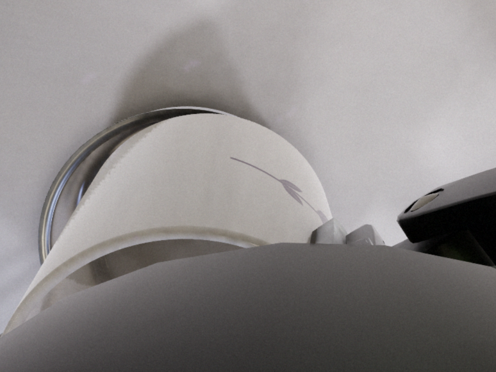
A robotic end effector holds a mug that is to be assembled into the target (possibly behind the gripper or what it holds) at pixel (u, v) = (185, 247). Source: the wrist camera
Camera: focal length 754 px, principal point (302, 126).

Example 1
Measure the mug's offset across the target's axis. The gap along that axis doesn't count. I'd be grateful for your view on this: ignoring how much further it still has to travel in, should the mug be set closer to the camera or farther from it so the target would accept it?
farther

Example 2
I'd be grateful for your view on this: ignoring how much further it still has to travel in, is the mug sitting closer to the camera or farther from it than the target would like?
closer

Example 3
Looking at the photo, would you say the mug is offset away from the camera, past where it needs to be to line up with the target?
No

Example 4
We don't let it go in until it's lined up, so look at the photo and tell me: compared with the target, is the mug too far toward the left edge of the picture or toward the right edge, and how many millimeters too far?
Toward the right edge, 7 mm

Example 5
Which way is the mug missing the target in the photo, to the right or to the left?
It's missing it to the right.

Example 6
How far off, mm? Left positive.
-7 mm
